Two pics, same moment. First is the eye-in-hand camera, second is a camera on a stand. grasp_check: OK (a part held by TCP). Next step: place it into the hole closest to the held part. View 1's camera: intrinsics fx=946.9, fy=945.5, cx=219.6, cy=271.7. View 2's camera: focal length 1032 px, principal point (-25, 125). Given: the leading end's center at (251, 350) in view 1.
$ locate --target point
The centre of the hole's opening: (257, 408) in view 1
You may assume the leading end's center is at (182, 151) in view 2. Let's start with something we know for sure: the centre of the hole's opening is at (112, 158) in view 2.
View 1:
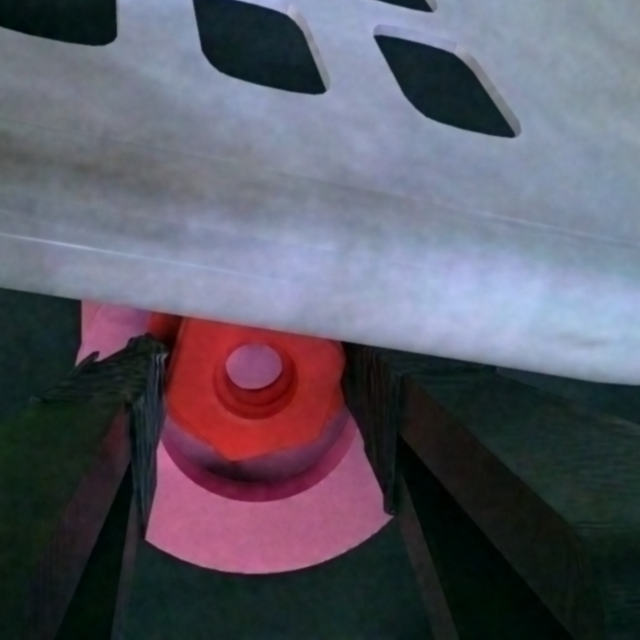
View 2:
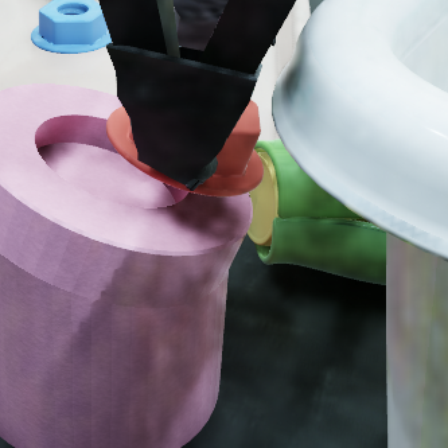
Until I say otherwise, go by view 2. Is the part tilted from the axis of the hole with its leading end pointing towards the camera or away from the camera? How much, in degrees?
0°

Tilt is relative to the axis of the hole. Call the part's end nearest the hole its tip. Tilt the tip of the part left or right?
Left

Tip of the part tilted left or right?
Right
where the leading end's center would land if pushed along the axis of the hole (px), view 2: (169, 182)
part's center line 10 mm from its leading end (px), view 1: (254, 373)
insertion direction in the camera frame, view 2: [-0.26, 0.84, 0.48]
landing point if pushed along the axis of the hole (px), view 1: (250, 335)
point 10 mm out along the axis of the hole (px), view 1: (260, 431)

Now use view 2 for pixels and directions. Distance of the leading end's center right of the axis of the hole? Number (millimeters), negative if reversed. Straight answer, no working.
13.3
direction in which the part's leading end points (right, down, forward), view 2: [-0.23, 0.85, 0.48]

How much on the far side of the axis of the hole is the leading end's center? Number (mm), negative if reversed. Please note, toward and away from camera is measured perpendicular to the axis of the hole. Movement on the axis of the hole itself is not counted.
-0.1
